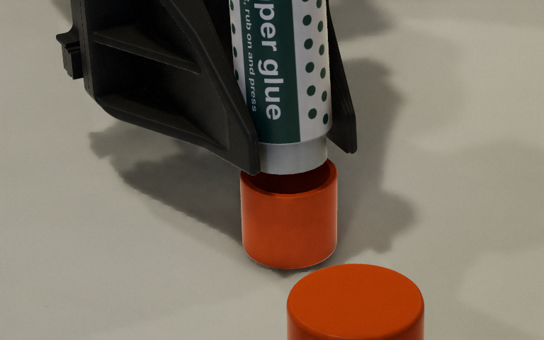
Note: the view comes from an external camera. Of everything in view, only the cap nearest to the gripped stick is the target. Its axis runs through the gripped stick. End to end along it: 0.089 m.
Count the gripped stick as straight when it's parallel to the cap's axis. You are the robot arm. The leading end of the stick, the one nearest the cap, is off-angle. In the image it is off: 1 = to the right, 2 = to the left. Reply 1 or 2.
1
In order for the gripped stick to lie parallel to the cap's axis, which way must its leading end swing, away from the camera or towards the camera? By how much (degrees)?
Away, 7°
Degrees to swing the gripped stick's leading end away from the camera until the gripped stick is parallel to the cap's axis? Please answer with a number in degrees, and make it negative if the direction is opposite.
+7
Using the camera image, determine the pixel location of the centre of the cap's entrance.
(288, 172)
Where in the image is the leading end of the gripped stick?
(287, 158)
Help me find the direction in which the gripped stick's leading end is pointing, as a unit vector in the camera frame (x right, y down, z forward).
[0.06, 0.91, 0.40]
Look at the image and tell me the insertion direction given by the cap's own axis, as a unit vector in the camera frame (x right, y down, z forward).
[0.02, 0.86, 0.52]
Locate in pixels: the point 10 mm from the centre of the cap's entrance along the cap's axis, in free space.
(288, 142)
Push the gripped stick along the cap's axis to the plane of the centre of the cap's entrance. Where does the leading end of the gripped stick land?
(287, 171)
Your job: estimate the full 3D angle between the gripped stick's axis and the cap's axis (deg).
8°
